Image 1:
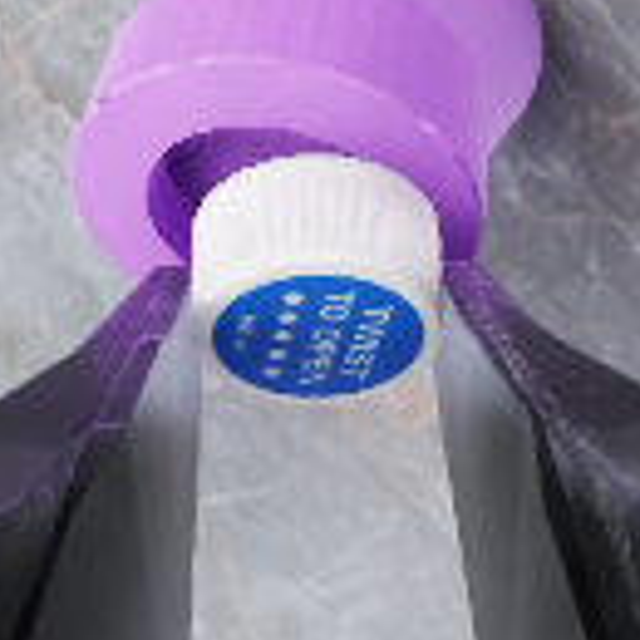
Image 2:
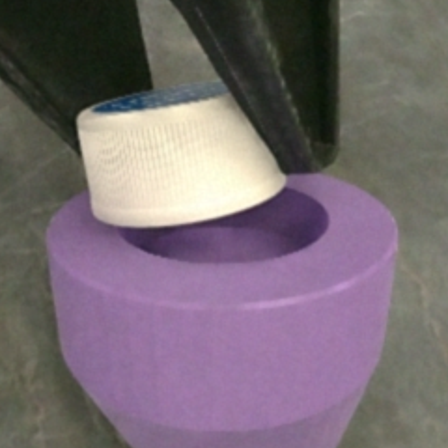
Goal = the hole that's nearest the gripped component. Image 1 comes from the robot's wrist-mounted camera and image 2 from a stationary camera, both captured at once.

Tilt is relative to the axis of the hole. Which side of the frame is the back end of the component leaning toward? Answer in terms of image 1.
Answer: Right
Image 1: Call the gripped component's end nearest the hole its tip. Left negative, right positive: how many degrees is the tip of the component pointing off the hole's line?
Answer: -9.1°
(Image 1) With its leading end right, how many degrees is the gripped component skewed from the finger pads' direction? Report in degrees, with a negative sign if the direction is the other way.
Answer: 0.1
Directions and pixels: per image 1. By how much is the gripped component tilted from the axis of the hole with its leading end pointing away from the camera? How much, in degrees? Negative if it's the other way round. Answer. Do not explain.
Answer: 1.6
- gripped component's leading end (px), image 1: (315, 239)
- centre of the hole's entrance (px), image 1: (271, 219)
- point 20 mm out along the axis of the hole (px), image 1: (243, 346)
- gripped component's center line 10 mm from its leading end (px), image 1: (317, 302)
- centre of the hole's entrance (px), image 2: (221, 214)
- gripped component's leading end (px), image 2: (189, 192)
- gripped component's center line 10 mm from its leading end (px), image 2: (178, 130)
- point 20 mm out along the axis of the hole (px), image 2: (220, 85)
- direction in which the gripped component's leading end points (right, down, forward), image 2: [0.17, 0.95, 0.25]
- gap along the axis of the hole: 2.5 mm
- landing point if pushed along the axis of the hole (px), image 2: (189, 207)
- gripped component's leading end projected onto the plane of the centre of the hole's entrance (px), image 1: (318, 224)
